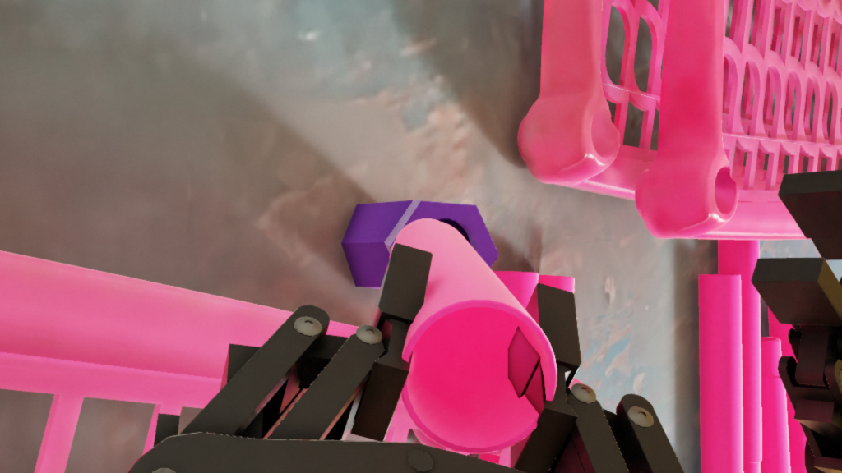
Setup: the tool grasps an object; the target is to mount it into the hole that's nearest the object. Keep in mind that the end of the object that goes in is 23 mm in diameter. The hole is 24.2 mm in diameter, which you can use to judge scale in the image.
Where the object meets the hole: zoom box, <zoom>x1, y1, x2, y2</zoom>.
<zoom>320, 150, 510, 340</zoom>
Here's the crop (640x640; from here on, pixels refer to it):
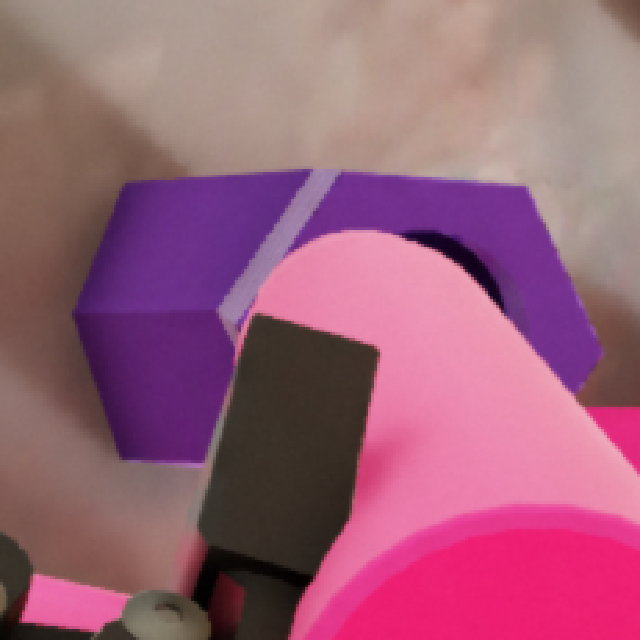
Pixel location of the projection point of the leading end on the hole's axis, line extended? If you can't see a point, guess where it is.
[464, 358]
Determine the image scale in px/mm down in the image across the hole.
9.0
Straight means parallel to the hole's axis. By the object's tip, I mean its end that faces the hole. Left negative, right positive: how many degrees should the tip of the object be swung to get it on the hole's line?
-4°
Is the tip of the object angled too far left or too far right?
Too far right
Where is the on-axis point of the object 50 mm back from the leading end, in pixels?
[389, 414]
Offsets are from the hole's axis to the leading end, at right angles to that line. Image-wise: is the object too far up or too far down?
Too far up
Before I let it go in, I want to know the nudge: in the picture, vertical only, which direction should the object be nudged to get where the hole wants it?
Down
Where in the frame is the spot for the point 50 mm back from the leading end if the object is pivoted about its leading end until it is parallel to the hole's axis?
[425, 378]
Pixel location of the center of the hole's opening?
[422, 339]
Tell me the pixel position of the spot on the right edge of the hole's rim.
[530, 338]
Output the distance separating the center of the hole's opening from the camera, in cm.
35.1 cm
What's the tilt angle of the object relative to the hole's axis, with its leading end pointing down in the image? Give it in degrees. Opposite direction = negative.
-4
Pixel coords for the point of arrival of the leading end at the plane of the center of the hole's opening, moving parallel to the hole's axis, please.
[326, 324]
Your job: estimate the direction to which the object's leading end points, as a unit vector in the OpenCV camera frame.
[-0.04, -0.11, 0.99]
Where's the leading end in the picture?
[359, 342]
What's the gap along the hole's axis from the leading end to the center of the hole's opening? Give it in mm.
Can't tell exactly when looking along the axis: about 26 to 62 mm. A look from the side would help.
